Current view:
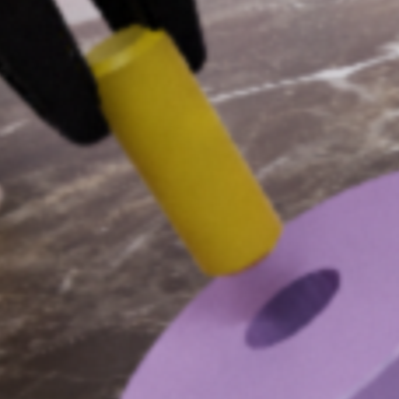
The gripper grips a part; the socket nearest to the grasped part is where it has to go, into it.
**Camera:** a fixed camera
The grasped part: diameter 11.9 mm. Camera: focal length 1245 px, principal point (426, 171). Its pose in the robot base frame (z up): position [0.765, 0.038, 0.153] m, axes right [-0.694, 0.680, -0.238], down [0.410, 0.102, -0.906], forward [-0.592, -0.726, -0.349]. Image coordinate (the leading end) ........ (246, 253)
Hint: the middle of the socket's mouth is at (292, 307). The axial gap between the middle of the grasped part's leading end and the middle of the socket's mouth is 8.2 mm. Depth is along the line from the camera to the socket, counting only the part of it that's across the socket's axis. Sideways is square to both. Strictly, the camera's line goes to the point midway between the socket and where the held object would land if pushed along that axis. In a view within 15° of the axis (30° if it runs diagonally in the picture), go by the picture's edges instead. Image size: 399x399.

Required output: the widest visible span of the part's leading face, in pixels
93

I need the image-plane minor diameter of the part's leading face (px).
38

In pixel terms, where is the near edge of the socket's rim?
(306, 325)

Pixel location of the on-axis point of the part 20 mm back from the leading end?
(167, 126)

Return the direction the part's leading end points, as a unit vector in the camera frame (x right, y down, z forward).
[0.42, 0.80, 0.42]

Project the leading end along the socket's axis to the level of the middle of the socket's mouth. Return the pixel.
(283, 299)

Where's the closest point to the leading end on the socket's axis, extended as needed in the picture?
(255, 260)

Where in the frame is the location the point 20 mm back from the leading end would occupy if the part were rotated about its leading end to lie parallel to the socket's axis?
(151, 132)

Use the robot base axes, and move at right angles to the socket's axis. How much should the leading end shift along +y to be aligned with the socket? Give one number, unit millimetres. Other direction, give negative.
4.0

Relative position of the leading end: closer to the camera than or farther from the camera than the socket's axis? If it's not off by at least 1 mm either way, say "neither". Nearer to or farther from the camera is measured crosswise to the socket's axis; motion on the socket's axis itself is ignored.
Farther

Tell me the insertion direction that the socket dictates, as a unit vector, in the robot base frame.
[-0.27, 0.18, -0.95]

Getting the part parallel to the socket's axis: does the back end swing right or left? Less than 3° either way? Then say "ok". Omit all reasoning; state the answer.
Left

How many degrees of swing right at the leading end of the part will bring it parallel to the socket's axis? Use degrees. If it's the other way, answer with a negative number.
6

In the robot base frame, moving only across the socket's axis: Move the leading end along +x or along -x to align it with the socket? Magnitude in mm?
1.4 mm +x

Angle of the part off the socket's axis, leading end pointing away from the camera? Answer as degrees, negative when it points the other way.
5

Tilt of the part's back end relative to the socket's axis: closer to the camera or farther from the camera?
Closer
